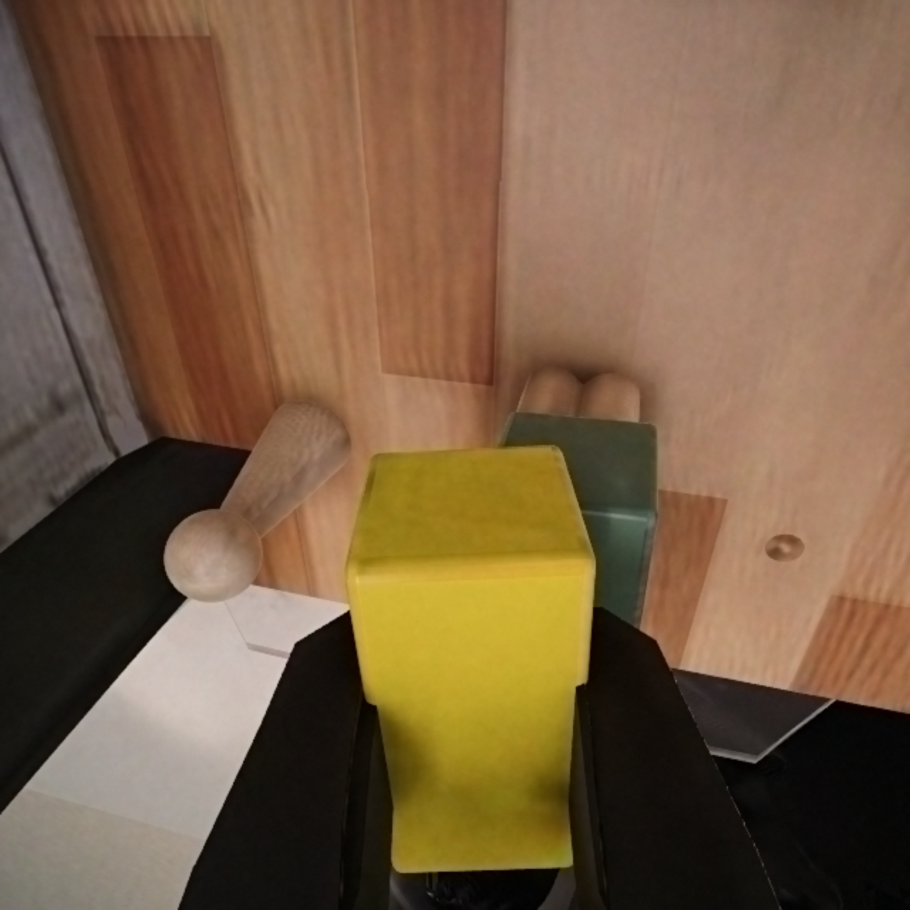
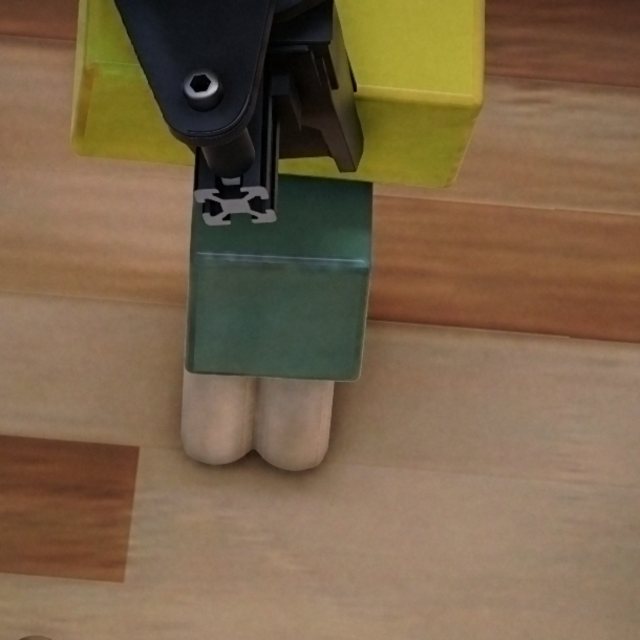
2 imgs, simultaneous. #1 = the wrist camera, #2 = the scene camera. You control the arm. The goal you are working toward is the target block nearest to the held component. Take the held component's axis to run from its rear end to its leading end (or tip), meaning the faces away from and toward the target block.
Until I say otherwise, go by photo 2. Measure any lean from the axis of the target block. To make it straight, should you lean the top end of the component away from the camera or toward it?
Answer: away
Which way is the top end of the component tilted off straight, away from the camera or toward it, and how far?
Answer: Toward the camera, 14.8 degrees
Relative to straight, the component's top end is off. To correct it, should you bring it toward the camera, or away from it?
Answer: away
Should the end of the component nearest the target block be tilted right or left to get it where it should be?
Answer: right
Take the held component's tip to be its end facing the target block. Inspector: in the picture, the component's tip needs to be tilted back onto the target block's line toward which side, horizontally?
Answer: Right
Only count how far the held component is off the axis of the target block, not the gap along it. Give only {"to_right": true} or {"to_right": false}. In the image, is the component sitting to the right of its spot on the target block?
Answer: {"to_right": false}
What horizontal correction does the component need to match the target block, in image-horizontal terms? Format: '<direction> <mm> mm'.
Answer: right 3.9 mm
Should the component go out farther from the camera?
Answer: No
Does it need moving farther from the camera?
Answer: No.
